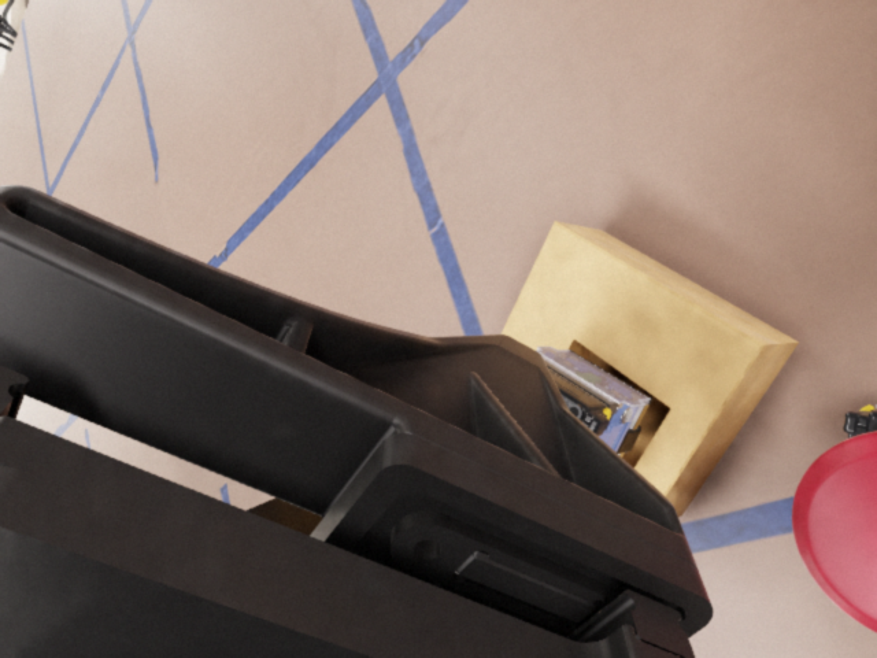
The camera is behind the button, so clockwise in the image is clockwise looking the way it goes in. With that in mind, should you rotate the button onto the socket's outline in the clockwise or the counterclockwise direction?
Rotate it in the clockwise direction.
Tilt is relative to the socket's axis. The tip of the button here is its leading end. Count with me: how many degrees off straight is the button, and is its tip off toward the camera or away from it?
3 degrees, away from the camera.
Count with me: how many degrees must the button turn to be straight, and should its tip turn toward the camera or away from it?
3 degrees, toward the camera.
